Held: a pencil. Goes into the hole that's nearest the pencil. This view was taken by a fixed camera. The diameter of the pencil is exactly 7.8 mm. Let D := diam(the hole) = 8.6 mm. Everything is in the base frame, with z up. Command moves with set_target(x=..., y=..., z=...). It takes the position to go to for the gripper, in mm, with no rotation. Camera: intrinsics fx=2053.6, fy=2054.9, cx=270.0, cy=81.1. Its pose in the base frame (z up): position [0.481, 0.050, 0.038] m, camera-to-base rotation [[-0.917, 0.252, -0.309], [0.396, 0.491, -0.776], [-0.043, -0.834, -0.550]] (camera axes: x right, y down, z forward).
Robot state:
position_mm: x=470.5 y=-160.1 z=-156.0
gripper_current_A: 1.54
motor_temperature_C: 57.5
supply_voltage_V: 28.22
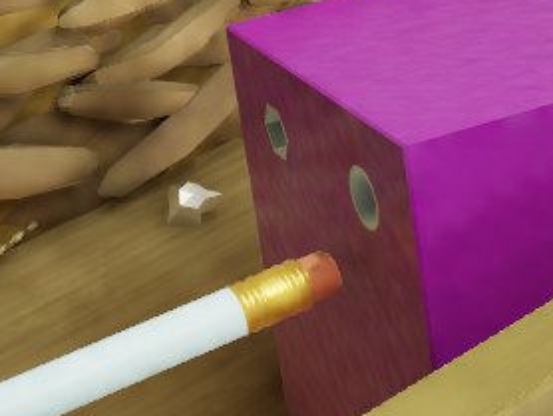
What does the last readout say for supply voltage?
28.22 V
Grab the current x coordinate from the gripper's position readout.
470.5 mm
